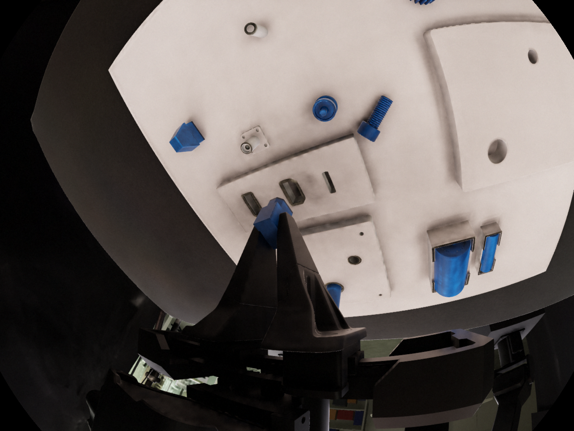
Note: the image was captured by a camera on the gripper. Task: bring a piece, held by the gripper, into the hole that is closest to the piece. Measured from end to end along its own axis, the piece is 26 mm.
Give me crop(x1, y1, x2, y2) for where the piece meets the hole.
crop(240, 170, 340, 270)
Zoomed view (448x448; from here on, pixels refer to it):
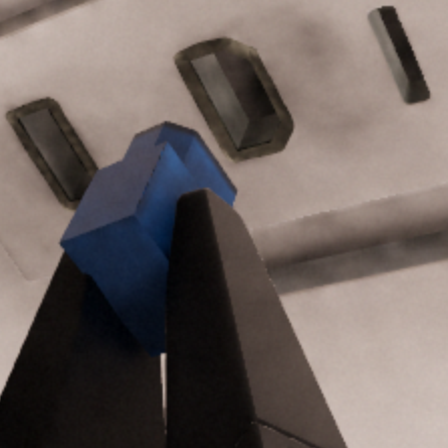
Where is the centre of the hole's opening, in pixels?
[239, 99]
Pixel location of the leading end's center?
[192, 170]
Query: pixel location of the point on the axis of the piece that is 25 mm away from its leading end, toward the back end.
[143, 287]
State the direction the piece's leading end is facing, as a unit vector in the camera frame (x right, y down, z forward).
[0.23, -0.60, 0.76]
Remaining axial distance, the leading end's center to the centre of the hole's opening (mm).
23.9 mm
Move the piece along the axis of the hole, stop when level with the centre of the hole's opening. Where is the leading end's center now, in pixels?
[230, 85]
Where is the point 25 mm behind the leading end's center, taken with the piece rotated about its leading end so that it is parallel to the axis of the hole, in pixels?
[141, 286]
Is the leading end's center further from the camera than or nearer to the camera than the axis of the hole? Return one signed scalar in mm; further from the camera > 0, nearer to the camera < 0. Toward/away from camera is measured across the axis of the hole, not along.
-1.8
